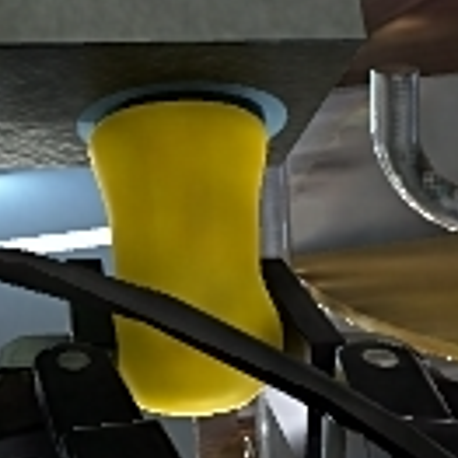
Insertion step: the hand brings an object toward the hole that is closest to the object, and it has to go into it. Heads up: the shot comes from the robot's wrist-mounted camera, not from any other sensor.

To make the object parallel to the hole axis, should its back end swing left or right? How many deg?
Left, 0.1 degrees

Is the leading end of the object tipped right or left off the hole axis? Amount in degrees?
Left, 0.1 degrees

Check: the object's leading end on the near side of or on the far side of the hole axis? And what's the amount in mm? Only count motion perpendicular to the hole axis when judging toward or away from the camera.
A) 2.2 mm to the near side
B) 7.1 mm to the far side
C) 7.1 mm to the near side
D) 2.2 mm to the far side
C

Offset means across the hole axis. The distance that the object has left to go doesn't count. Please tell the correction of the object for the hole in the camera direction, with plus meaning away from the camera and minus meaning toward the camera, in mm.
+7.1 mm

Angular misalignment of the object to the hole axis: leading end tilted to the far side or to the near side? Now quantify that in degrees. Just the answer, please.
Near side, 4.3 degrees

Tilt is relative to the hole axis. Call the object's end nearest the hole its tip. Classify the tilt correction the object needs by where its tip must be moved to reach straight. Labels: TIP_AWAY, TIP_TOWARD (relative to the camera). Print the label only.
TIP_AWAY
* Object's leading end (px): (174, 127)
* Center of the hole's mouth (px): (179, 125)
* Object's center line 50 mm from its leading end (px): (193, 403)
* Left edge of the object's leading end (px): (88, 133)
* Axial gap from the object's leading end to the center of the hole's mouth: 3.2 mm
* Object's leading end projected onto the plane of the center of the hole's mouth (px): (173, 112)
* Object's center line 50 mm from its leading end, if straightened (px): (193, 402)
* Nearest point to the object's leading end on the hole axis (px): (180, 140)
